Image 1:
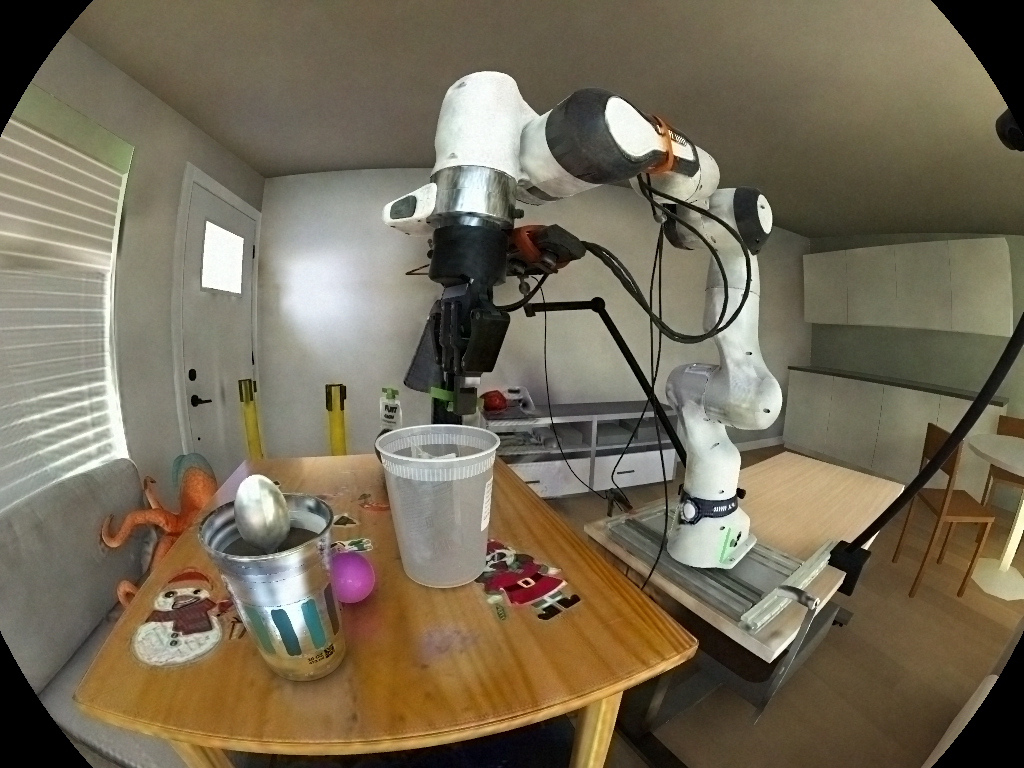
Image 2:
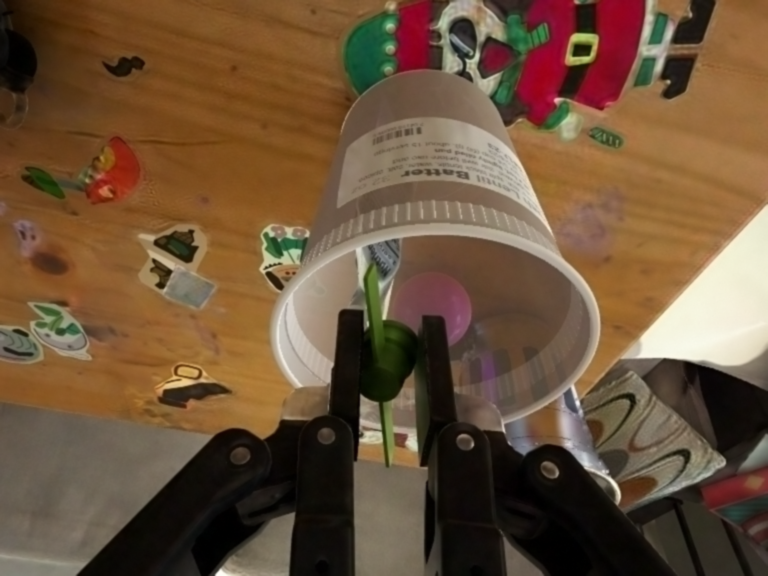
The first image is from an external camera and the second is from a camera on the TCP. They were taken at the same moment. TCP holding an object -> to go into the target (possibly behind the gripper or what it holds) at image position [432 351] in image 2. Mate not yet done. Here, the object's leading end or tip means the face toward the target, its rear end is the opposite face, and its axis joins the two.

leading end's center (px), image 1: (456, 412)
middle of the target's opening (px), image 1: (437, 439)
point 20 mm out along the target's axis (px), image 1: (436, 418)
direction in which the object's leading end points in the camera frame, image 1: [-0.12, 0.98, -0.16]
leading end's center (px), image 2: (390, 344)
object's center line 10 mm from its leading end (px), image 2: (384, 363)
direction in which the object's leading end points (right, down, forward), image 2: [0.19, -0.48, 0.85]
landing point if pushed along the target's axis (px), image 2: (391, 297)
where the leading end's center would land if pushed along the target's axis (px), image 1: (456, 431)
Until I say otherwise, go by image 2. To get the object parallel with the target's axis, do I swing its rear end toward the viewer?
no
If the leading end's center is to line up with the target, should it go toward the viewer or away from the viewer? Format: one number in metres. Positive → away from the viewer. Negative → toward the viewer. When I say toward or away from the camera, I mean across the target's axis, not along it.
0.0287
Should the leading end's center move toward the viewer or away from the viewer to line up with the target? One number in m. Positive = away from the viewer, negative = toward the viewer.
0.0287
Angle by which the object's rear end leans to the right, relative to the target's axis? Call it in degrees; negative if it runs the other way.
-9.2
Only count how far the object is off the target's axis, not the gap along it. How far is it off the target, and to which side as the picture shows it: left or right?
13.7 mm to the left
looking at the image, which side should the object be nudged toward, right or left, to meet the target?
right
